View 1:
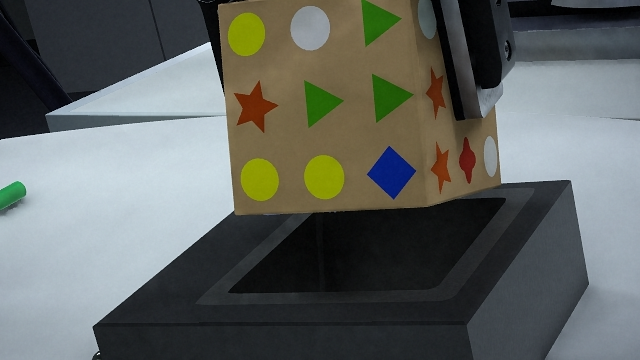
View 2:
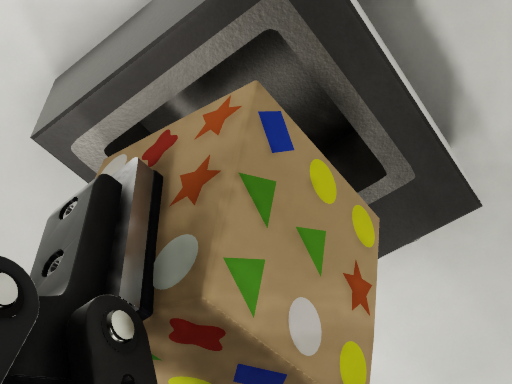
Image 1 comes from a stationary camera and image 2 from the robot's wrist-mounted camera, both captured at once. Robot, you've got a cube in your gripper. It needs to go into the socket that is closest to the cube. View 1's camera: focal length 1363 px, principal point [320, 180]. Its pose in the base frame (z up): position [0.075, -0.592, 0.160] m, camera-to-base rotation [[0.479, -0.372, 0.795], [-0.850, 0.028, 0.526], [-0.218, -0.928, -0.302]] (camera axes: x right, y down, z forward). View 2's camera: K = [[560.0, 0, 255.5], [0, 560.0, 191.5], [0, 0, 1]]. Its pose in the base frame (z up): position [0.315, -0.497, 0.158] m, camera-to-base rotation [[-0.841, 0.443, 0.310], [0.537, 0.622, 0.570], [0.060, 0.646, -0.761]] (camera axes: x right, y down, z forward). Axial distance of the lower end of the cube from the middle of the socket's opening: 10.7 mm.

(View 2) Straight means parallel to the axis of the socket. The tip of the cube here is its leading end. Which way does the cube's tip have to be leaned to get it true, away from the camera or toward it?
Away

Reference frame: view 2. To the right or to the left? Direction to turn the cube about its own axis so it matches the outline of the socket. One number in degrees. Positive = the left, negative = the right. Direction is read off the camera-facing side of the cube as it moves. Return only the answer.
-1

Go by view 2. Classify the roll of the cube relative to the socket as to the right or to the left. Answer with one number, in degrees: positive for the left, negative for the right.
+1

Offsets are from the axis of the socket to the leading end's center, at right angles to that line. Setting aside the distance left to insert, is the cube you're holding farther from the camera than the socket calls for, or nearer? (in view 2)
Nearer

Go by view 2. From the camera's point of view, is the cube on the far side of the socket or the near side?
The near side

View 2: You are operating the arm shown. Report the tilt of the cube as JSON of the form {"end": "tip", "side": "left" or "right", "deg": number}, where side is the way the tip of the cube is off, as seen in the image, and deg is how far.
{"end": "tip", "side": "right", "deg": 13}

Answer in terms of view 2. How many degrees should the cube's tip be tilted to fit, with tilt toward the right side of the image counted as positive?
-13°
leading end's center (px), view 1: [373, 203]
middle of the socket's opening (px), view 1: [371, 243]
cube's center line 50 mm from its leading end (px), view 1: [354, 13]
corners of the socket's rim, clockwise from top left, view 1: [224, 293], [320, 206], [510, 196], [434, 290]
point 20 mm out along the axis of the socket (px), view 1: [355, 173]
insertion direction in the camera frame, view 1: [0.22, 0.93, 0.30]
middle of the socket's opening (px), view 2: [249, 163]
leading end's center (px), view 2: [240, 185]
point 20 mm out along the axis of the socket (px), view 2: [253, 210]
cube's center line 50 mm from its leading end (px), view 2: [198, 364]
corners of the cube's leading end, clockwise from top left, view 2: [102, 157], [257, 75], [380, 214], [229, 260]
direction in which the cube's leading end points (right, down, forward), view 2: [0.16, -0.76, 0.63]
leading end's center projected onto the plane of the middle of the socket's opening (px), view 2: [239, 161]
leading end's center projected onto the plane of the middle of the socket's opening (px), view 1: [381, 240]

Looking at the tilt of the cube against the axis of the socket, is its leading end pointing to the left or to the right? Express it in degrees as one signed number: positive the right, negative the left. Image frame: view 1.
-7
